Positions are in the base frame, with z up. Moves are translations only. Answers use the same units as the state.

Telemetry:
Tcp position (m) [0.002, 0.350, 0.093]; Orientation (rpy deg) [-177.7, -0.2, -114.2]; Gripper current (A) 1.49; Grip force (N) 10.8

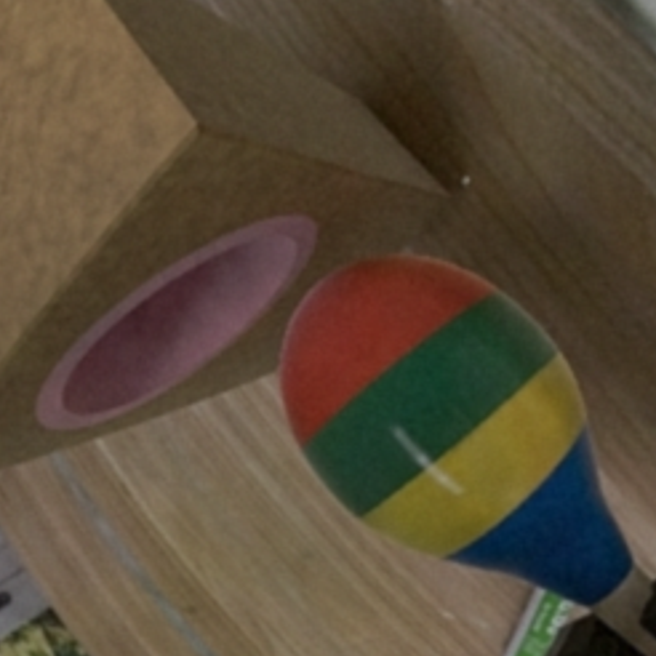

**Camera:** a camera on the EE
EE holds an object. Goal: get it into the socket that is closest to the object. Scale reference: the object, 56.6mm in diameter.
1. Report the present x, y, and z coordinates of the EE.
[0.002, 0.350, 0.093]
